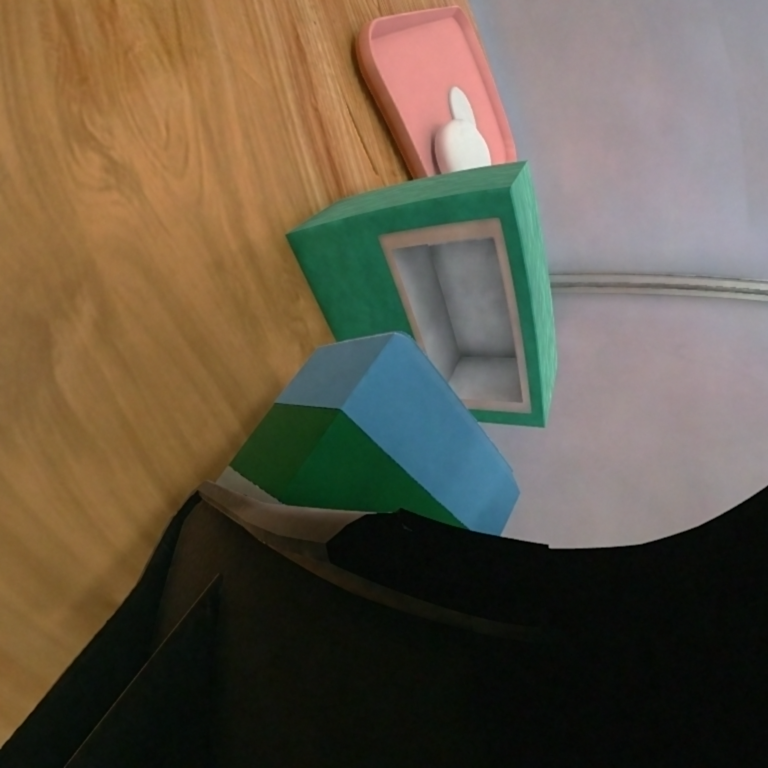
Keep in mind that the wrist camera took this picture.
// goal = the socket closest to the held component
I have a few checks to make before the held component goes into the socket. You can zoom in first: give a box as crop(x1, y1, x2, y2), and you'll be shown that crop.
crop(170, 110, 640, 580)
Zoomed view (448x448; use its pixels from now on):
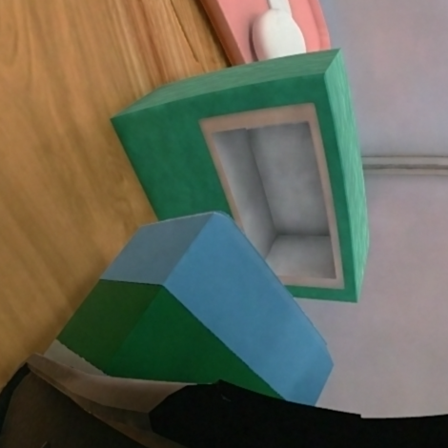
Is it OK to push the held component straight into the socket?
No. Tilt the held component's back end 3.6° right and 13.0° to the near side, pivoting on its leading end. Roll it 15.9° clockwise, as seen from its back end. Move the held component 2.7 mm left and 3.1 mm to the far side. Then guide it straight in.
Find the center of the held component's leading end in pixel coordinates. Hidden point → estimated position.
(252, 287)
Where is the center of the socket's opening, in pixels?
(280, 210)
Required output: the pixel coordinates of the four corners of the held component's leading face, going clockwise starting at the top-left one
(159, 218), (224, 205), (331, 347), (267, 336)
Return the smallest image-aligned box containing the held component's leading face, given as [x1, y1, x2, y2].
[159, 205, 331, 347]
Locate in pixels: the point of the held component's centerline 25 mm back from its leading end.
(208, 360)
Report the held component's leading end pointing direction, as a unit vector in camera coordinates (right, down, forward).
[0.51, -0.75, 0.41]
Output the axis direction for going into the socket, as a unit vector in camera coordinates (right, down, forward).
[0.43, -0.67, 0.61]
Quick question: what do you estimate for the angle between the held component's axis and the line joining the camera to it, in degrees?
65.1°
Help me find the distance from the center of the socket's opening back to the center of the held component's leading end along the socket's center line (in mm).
40.3 mm
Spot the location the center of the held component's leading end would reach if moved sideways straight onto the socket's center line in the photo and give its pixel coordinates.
(240, 288)
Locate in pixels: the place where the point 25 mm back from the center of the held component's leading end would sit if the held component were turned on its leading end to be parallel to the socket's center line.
(216, 357)
